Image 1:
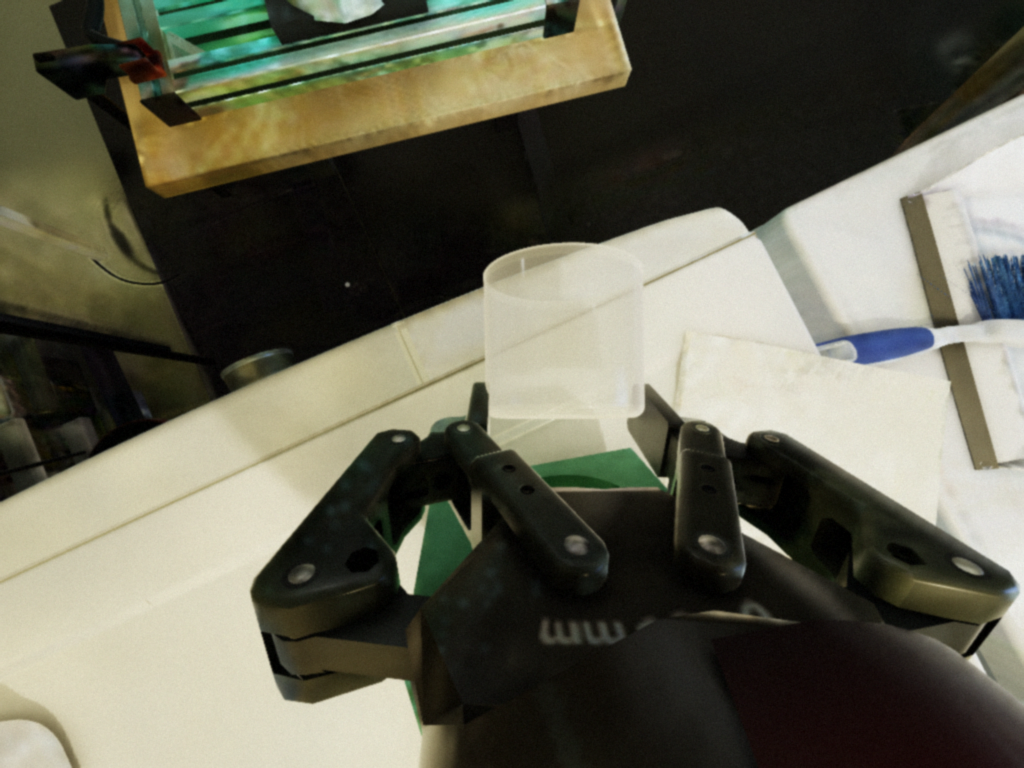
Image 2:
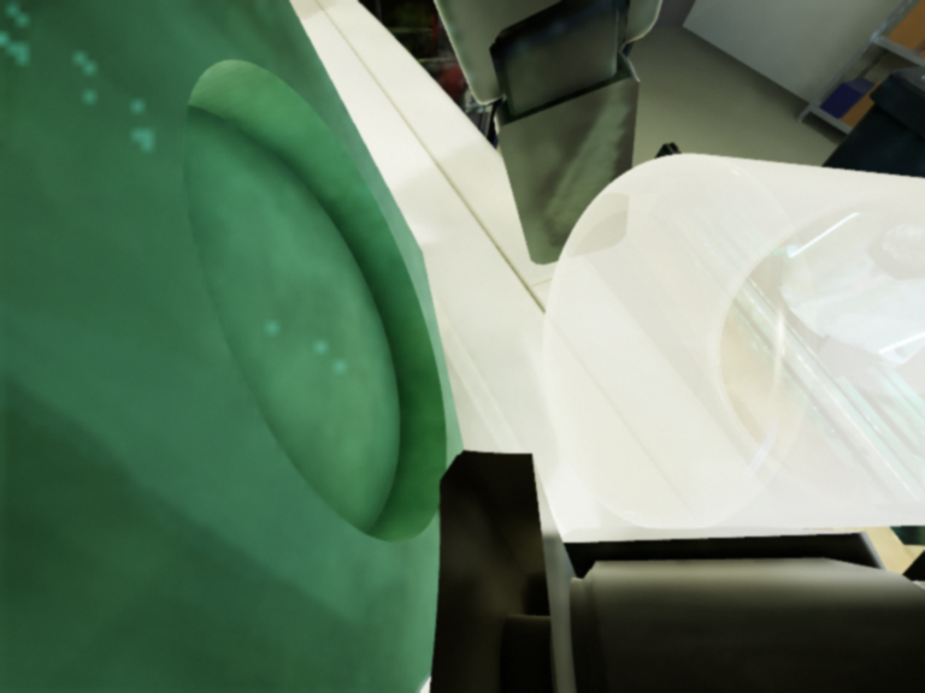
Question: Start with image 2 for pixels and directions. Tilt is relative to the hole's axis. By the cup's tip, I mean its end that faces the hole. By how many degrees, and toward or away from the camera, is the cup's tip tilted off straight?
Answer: 16 degrees, toward the camera.
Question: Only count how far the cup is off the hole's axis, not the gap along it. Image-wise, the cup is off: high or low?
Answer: Low
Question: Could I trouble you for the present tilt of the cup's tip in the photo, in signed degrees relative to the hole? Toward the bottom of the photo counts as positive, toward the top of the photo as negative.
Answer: -19°
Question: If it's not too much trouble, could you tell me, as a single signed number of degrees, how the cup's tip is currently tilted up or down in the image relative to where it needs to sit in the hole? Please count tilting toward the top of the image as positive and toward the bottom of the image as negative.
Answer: +19°
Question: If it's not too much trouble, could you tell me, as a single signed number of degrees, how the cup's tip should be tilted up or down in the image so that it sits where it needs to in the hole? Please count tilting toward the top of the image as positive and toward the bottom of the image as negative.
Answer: -19°
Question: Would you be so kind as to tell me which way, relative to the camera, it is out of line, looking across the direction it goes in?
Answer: Away from the camera
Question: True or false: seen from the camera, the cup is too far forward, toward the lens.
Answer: False
